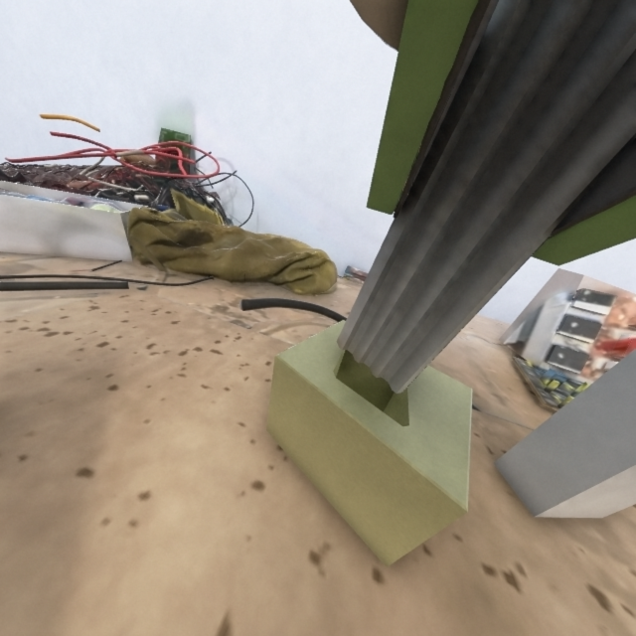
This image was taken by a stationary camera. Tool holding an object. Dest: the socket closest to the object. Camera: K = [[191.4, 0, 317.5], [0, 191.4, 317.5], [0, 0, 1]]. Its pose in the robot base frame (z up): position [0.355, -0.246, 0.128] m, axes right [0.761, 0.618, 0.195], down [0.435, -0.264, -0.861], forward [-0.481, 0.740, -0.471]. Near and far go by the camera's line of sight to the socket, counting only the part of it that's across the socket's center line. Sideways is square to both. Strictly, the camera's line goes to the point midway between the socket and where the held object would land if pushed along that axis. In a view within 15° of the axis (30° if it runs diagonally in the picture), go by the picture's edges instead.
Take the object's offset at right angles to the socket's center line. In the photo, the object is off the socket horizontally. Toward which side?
The left side
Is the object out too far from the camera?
Yes
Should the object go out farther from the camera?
No
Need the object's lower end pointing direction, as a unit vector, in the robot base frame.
[-0.15, 0.04, -0.99]
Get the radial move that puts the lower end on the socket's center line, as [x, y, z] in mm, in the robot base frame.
[5.2, -5.2, 0.0]
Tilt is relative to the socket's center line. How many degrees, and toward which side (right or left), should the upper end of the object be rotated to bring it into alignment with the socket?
8° to the left
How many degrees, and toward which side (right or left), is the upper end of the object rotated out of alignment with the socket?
8° to the right
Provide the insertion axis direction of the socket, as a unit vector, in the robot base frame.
[0.00, 0.00, -1.00]
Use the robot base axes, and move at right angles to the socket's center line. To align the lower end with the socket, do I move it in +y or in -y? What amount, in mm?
5.2 mm -y
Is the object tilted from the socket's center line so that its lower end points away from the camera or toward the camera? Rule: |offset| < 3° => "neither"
Away
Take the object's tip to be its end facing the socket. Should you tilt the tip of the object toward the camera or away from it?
toward
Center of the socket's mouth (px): (371, 372)
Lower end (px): (371, 345)
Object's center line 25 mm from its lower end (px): (402, 294)
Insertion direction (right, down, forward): [-0.20, 0.86, 0.47]
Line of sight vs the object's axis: 55°
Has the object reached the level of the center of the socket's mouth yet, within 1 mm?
No
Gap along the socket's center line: 7.8 mm
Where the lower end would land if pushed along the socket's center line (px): (365, 359)
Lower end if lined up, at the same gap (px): (377, 357)
